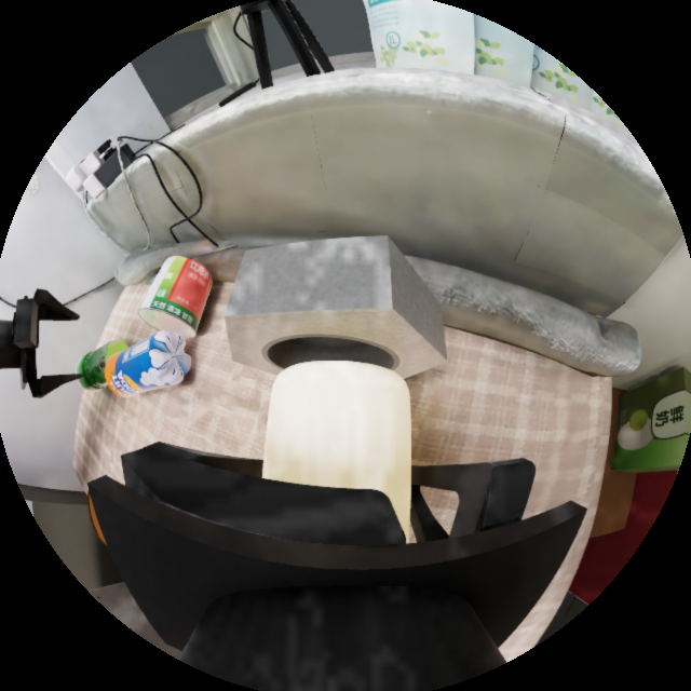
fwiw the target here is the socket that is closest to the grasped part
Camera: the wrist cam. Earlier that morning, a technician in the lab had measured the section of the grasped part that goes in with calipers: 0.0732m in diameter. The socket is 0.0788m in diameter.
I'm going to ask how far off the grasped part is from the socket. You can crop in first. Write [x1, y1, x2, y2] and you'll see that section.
[210, 290, 480, 560]
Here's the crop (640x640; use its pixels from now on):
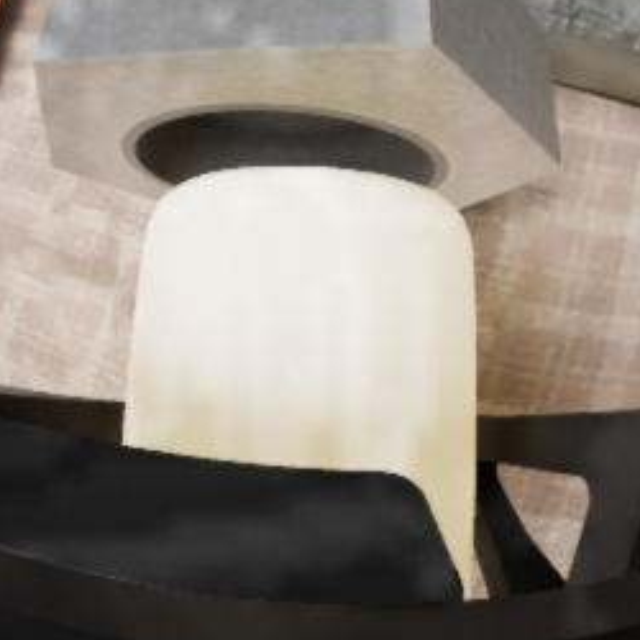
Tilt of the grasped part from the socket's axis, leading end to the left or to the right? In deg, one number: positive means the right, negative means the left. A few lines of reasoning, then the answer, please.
Leading end at (310, 211)
50 mm back along its center line: (299, 432)
If it were straight, that would be at (298, 431)
The difference has a component of 1.7 px to the right
At about 4.67 px/mm, that's 1.7 / 4.67 = 0.4 mm
Its rear end leans asin(0.4 / 50) = 0° that way
Answer: 0
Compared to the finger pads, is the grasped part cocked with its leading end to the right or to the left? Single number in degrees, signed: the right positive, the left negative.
-2
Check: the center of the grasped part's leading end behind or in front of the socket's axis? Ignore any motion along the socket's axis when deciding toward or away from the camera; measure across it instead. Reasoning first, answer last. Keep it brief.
Leading end at (310, 211), socket at (284, 171)
Gap along the axis ≈ 14.2 mm
Pushed straight in, it lands at (313, 153)
Its miss has a component of 20.1 px toward the viewer
Scale that way ≈ 1.28 px/mm
Offset = 20.1 / 1.28 = 15.7 mm
Answer: In front
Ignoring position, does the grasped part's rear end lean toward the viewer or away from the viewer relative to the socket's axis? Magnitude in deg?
2° toward
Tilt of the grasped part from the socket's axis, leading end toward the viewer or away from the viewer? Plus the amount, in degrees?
2° away
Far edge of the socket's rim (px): (284, 208)
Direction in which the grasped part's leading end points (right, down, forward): [0.04, -0.91, 0.41]
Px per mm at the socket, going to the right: 3.8
